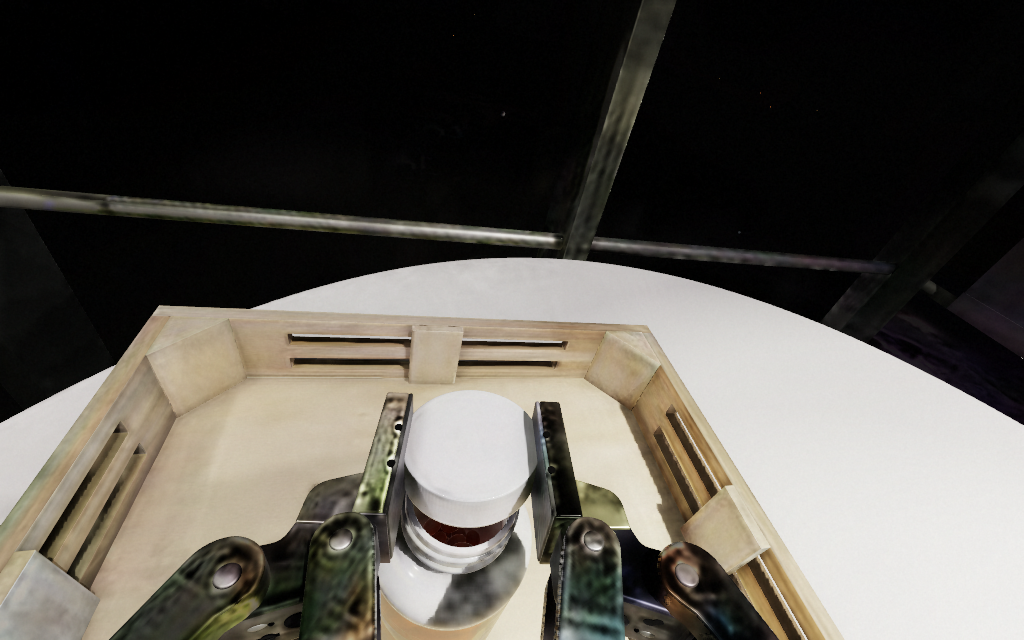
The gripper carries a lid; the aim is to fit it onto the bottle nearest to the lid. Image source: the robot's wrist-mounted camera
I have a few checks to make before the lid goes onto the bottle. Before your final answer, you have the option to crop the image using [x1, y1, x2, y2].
[330, 360, 610, 640]
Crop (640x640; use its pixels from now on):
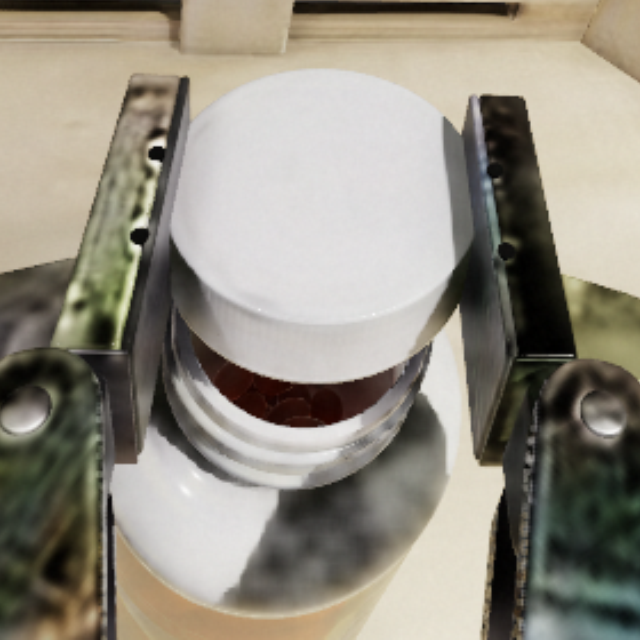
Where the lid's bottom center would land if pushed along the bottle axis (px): (309, 277)
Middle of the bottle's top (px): (305, 302)
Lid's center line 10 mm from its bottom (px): (324, 185)

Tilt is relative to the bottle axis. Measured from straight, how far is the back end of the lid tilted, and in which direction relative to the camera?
6°, away from the camera

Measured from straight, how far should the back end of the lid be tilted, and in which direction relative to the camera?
6°, toward the camera
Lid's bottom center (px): (320, 236)
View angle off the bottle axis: 27°

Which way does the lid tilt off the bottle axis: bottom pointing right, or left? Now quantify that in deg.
Right, 6°

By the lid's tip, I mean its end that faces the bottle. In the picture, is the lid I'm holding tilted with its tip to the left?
No

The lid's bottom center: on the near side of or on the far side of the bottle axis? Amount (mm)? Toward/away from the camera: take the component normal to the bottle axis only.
Far side, 4 mm

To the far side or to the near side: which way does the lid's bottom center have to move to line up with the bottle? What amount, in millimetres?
Near side, 4 mm
